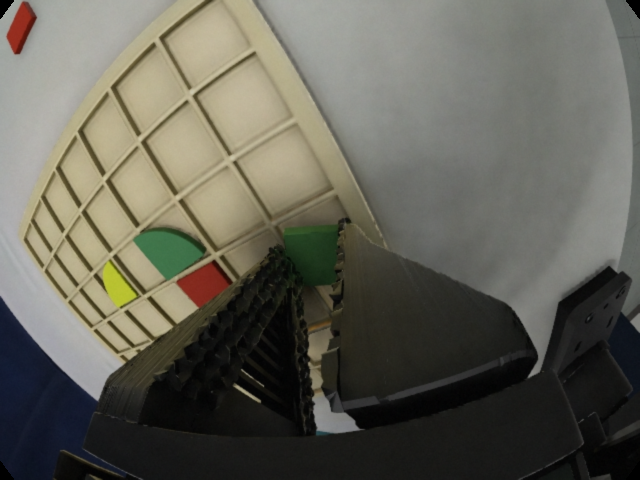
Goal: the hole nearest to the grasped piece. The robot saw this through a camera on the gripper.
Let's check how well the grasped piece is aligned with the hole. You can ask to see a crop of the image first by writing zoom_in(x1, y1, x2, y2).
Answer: zoom_in(230, 160, 420, 350)
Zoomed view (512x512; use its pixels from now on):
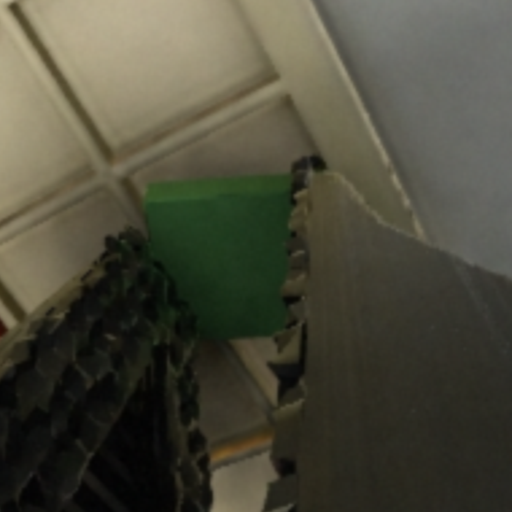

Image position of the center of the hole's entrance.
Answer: (247, 214)

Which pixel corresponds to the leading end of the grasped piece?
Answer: (247, 252)

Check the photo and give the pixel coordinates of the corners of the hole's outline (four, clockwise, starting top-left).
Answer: (117, 179), (289, 93), (370, 248), (211, 317)

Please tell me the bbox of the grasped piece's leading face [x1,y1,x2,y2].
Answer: [145, 169, 336, 322]

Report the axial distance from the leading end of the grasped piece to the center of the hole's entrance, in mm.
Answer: 4 mm

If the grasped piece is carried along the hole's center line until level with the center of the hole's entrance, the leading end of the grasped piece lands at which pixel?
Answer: (247, 239)

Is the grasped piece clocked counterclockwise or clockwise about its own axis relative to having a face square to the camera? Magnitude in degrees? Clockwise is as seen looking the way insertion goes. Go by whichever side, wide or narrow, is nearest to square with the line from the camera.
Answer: Counterclockwise, 4°

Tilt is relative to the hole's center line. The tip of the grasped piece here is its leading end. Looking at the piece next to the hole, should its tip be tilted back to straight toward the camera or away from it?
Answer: Its tip should be tilted back away from the camera.

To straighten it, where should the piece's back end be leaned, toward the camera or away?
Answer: It should be leaned toward the camera.

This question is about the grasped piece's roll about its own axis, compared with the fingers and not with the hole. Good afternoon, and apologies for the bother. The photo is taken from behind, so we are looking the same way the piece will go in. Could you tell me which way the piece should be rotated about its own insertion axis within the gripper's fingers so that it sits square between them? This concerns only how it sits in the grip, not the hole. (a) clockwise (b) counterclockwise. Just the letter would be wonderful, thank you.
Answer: b

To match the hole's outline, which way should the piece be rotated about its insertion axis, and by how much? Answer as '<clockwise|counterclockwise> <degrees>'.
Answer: counterclockwise 24

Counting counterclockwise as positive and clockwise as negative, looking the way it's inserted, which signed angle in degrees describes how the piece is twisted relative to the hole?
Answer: -24°

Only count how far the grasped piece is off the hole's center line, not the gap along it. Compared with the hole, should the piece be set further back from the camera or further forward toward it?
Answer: Further forward
